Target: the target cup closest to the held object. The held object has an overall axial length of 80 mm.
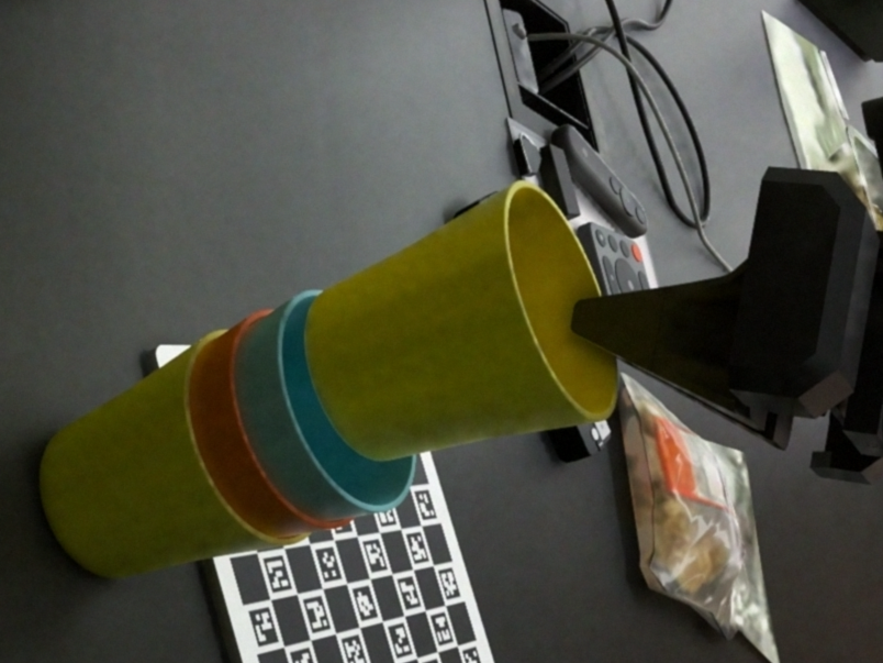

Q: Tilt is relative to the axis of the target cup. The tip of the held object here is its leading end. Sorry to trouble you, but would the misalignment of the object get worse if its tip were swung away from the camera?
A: No
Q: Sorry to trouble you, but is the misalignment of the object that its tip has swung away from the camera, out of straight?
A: No
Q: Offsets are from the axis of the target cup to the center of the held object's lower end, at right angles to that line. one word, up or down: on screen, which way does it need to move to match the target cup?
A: down
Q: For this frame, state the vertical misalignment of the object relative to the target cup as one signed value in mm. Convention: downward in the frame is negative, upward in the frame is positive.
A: +6.8 mm
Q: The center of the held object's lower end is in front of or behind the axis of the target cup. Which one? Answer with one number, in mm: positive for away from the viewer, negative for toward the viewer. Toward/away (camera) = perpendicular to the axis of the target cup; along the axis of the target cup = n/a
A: -2.0
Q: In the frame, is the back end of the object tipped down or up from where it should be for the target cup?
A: down
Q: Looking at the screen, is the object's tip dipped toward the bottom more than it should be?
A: No
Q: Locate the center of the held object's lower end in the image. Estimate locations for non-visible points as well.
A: (347, 378)
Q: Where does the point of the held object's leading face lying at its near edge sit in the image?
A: (311, 392)
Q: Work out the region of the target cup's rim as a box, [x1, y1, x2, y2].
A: [282, 296, 412, 505]
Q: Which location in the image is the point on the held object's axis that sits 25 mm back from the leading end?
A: (412, 355)
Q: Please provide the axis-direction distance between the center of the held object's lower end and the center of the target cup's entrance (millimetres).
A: 3.2
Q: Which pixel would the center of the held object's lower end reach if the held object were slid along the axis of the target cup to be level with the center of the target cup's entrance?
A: (340, 381)
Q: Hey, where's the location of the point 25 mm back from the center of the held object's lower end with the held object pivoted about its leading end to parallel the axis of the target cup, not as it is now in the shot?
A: (409, 353)
